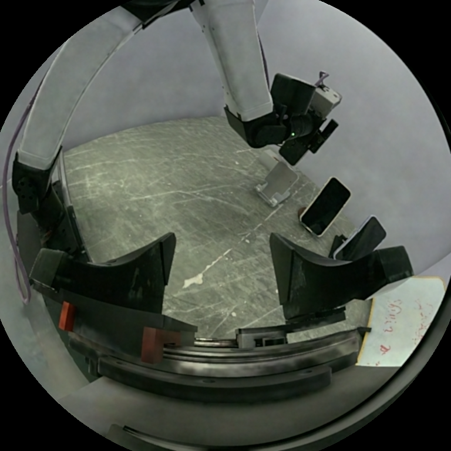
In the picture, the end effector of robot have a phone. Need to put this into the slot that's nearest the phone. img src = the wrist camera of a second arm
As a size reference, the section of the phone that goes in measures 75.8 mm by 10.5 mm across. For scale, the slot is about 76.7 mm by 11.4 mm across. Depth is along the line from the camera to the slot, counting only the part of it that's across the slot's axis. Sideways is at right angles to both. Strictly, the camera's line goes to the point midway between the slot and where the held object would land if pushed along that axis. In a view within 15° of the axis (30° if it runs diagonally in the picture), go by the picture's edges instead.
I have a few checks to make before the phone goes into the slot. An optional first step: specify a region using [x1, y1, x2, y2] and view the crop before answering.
[240, 120, 340, 220]
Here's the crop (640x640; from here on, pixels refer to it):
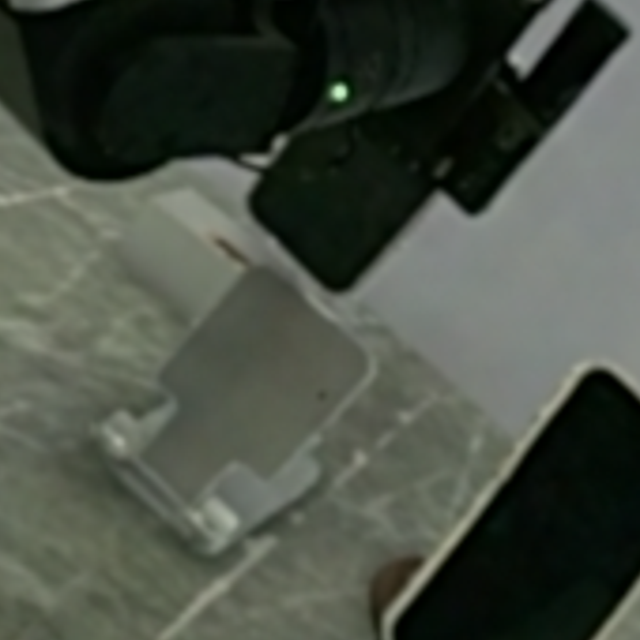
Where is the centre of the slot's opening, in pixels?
[274, 286]
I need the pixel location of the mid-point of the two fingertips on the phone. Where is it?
[455, 63]
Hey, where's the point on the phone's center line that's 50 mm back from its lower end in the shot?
[346, 185]
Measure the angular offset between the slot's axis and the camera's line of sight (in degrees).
66.7 deg
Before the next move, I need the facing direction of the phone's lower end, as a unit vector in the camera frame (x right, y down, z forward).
[-0.37, 0.48, 0.80]
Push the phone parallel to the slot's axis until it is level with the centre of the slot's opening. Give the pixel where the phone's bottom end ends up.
[271, 282]
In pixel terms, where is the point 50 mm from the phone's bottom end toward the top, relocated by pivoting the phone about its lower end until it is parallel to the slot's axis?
[339, 178]
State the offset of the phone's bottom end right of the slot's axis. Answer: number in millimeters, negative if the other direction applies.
-2.3
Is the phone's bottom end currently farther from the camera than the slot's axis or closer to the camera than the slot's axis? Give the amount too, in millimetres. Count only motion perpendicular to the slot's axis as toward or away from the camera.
Hard to tell from this view: somewhere between 8.0 mm closer and 12.0 mm farther. I'd look again from closer, or from another side.
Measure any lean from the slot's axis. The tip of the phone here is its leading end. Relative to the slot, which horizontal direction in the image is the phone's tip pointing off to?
Left
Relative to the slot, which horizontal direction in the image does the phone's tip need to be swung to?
Right
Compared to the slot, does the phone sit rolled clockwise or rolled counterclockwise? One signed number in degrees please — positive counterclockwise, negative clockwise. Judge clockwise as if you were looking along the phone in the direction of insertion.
-1.0
